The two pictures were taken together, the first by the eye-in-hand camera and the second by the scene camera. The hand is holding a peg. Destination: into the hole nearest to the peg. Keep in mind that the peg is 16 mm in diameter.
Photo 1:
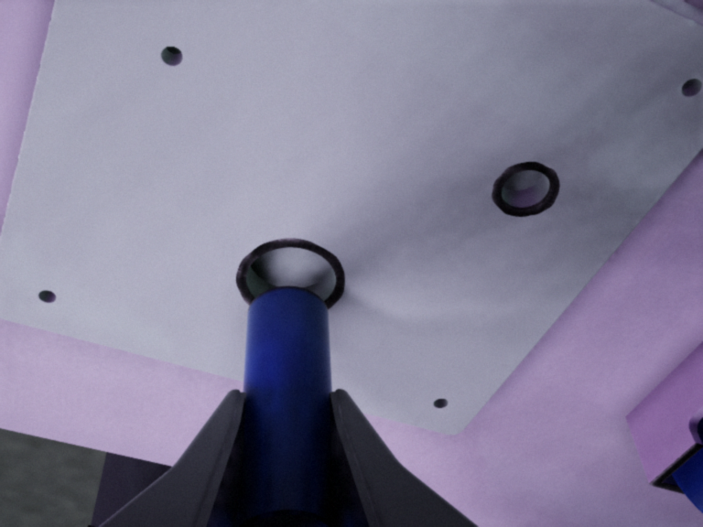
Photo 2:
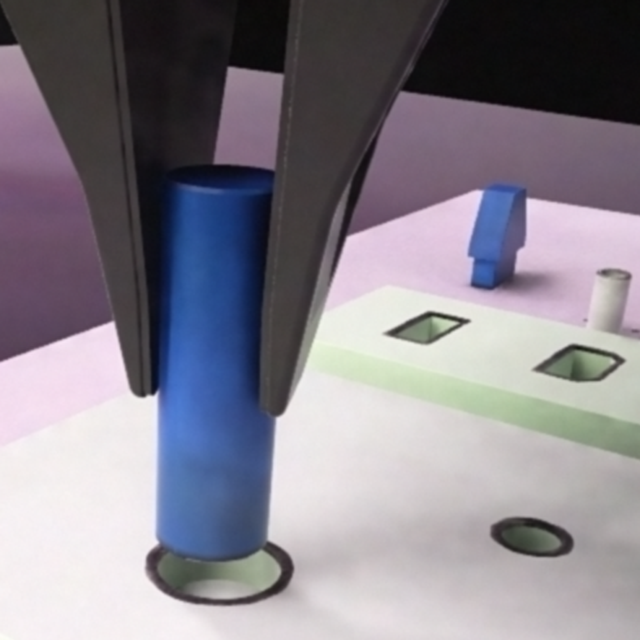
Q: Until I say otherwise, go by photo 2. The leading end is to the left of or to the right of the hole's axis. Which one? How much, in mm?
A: 1.2 mm left

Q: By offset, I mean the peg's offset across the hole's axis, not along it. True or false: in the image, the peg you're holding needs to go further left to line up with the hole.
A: False

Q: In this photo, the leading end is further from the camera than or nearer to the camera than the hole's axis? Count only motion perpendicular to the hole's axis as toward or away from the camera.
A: Nearer

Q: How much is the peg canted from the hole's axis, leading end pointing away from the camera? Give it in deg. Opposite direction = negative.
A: 0

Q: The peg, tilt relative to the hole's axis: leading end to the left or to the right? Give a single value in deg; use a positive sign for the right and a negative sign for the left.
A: -1

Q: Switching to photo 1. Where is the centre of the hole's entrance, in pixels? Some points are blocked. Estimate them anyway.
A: (291, 281)

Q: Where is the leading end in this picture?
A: (288, 314)

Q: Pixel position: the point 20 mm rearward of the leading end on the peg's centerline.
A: (287, 391)

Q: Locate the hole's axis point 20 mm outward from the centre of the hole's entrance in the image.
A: (289, 355)

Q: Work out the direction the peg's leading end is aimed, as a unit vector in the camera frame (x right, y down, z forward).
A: [-0.05, -0.65, 0.76]

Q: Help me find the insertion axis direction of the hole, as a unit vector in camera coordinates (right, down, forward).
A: [-0.04, -0.66, 0.75]

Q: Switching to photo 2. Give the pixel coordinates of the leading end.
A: (211, 536)

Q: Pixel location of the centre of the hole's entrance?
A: (219, 566)

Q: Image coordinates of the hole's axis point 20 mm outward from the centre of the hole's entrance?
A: (223, 440)

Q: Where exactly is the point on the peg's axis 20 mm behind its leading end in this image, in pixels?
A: (217, 405)

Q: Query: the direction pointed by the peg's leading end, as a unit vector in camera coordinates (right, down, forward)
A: [-0.03, 0.89, 0.45]

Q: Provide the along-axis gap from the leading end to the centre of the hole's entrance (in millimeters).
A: 6.3

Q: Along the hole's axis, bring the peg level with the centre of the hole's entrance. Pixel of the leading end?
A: (210, 575)

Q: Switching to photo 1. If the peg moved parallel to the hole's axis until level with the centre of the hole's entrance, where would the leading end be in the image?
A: (288, 292)

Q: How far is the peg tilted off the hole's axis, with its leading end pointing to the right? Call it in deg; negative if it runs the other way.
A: -1
